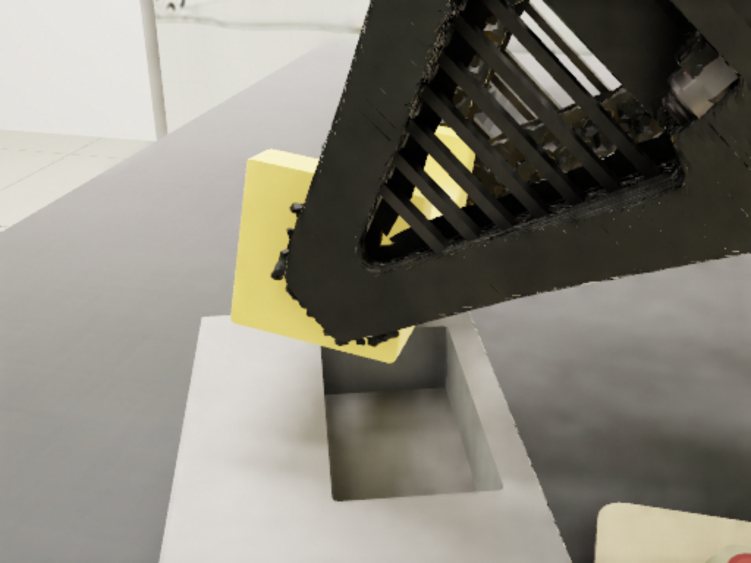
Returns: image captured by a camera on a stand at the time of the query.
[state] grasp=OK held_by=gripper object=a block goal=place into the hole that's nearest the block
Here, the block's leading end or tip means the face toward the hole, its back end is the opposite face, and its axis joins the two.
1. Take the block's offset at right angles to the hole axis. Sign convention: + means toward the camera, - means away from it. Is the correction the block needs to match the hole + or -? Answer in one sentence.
The correction is +.

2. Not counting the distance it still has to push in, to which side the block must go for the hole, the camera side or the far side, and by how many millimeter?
To the camera side, 4.6 mm.

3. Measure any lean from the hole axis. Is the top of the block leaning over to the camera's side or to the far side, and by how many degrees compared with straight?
To the far side, 4.3 degrees.

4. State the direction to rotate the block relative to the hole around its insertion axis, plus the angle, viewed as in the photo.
counterclockwise, 20.1°

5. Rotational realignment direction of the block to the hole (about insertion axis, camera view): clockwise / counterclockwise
counterclockwise

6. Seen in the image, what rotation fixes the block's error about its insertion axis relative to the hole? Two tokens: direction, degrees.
anticlockwise 20.1

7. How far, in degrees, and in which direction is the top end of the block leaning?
9.5° to the right

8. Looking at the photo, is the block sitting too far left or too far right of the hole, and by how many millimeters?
Too far left, 7.8 mm

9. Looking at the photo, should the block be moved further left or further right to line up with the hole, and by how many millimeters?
Further right, 7.8 mm
